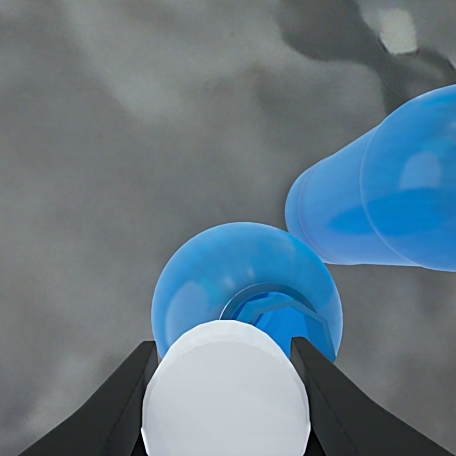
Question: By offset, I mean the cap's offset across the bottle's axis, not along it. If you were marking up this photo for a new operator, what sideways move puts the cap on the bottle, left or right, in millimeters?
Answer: Right, 16.4 mm

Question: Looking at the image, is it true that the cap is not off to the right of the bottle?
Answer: Yes

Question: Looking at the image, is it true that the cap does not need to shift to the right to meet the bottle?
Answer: No

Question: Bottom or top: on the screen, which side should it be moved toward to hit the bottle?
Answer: top

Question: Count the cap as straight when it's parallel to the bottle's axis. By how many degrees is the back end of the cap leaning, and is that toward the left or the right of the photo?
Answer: 4°, toward the left.

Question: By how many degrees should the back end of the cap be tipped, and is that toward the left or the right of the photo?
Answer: 4°, toward the right.

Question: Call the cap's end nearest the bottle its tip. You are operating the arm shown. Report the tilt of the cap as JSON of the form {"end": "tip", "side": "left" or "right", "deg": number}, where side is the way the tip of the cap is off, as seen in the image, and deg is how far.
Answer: {"end": "tip", "side": "right", "deg": 4}
